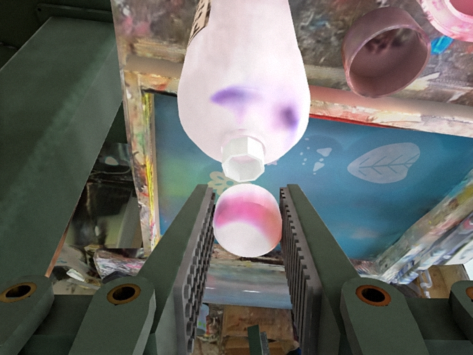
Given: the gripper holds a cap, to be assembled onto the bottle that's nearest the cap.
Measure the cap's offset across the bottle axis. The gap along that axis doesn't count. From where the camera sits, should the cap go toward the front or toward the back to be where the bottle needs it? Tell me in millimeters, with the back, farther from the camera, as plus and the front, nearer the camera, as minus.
+9.0 mm

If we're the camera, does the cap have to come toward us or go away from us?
away from us

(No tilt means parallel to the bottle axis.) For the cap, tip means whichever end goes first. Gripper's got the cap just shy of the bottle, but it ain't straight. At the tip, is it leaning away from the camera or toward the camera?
Away

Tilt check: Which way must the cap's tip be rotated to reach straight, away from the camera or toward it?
The tip must be rotated 29.7° toward the camera.

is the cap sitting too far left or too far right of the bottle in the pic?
too far right

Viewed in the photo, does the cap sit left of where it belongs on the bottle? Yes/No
No

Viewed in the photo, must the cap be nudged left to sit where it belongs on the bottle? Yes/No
Yes
